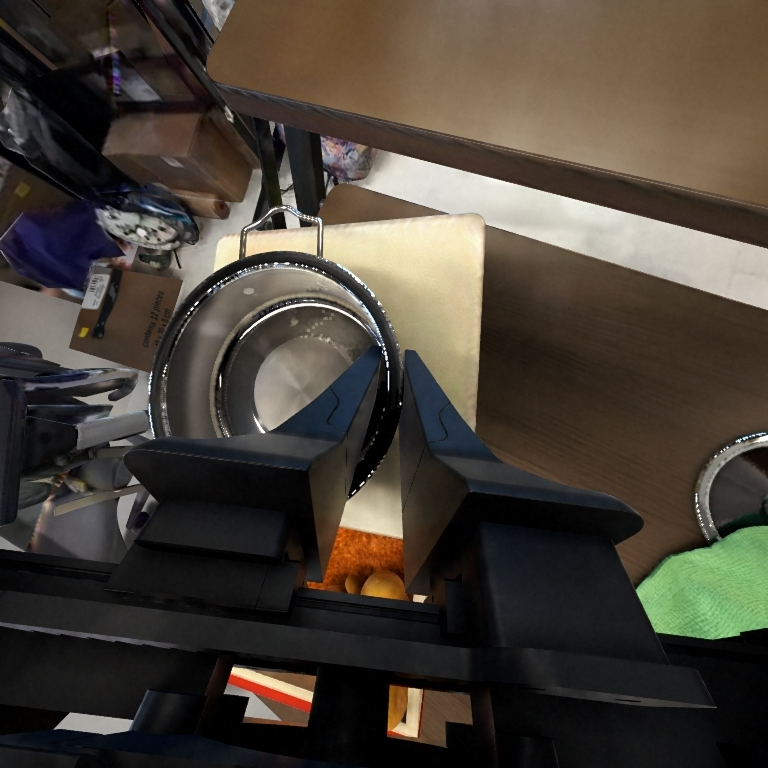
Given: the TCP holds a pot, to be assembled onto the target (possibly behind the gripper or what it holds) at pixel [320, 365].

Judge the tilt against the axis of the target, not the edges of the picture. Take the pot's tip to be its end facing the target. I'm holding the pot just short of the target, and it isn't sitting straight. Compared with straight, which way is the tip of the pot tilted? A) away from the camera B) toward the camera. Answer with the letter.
A
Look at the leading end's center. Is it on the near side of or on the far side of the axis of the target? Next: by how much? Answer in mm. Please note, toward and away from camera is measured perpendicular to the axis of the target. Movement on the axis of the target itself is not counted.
Far side, 0.1 mm
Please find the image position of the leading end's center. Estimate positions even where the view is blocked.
(303, 390)
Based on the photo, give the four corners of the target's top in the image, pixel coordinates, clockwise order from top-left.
(215, 233), (487, 209), (469, 554), (178, 497)
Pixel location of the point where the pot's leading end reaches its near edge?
(391, 414)
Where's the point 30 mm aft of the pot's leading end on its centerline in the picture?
(264, 383)
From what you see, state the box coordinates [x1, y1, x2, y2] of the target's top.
[178, 209, 487, 554]
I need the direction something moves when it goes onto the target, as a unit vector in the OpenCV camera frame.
[0.24, 0.11, 0.96]
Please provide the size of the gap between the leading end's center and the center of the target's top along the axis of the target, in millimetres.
9.6 mm
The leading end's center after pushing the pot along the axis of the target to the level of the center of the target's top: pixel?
(312, 391)
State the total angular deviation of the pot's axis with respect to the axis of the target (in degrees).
3 deg
